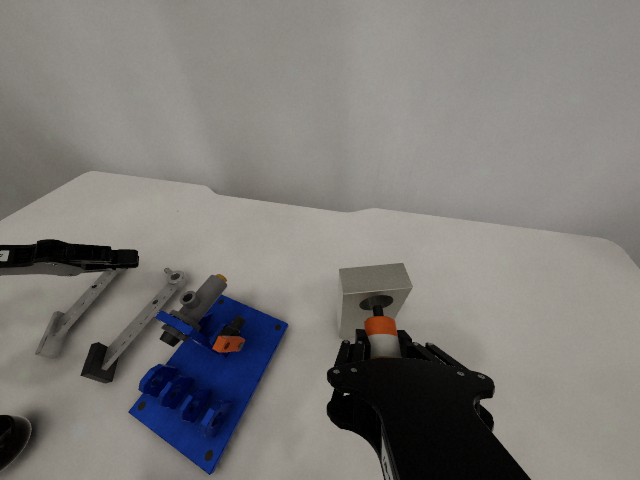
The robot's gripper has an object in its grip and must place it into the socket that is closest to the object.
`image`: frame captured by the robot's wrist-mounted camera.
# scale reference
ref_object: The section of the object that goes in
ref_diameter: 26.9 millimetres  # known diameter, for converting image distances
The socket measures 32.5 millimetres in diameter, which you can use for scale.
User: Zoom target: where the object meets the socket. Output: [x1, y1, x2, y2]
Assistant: [320, 270, 420, 370]
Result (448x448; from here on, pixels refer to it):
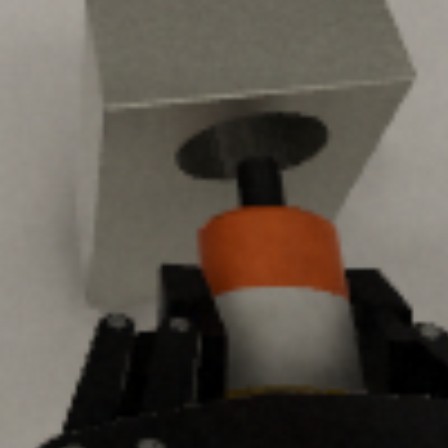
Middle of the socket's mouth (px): (252, 148)
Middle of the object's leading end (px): (257, 164)
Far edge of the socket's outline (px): (259, 177)
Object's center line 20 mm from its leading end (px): (270, 264)
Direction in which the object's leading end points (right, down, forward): [0.05, -0.77, 0.64]
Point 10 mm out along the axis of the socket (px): (264, 194)
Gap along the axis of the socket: 4.6 mm
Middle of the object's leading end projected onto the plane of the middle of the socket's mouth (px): (251, 143)
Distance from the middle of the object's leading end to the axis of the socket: 2.7 mm
